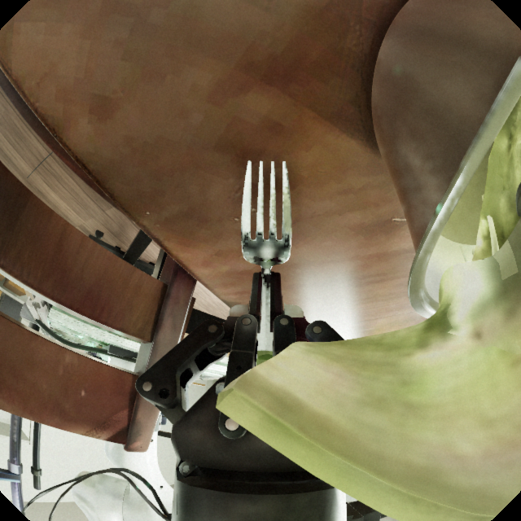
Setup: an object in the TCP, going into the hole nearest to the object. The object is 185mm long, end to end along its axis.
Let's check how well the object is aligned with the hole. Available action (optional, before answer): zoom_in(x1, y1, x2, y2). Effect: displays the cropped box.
zoom_in(210, 290, 310, 390)
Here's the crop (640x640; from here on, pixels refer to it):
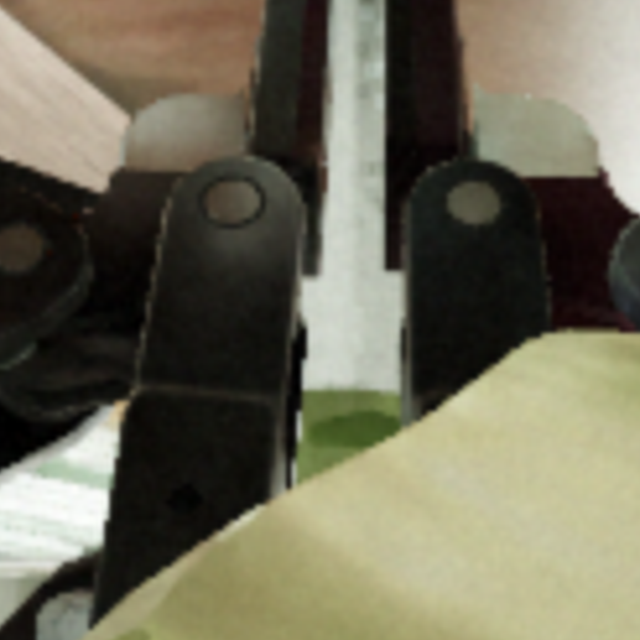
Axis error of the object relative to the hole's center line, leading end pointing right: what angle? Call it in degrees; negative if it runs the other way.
1
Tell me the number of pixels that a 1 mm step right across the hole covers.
5.7
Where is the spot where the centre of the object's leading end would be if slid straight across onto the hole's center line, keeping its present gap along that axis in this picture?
[375, 398]
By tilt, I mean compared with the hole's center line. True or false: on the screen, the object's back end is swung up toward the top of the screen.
True
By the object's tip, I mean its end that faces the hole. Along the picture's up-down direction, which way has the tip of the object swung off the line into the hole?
Downward
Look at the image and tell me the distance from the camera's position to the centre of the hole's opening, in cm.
27.8 cm
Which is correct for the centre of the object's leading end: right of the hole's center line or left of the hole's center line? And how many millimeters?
Left, 3.8 mm
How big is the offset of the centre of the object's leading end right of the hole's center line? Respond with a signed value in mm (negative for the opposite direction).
-3.8
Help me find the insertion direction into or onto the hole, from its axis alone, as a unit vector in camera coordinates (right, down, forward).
[0.00, 0.55, 0.84]
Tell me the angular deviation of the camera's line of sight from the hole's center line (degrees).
10 degrees
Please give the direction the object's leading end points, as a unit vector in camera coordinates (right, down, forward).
[0.01, 0.74, 0.68]
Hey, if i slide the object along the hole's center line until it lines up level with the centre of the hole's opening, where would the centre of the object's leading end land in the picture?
[347, 417]
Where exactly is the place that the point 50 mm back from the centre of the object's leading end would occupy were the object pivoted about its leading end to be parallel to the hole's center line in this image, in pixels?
[359, 309]
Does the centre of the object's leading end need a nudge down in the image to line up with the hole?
Yes
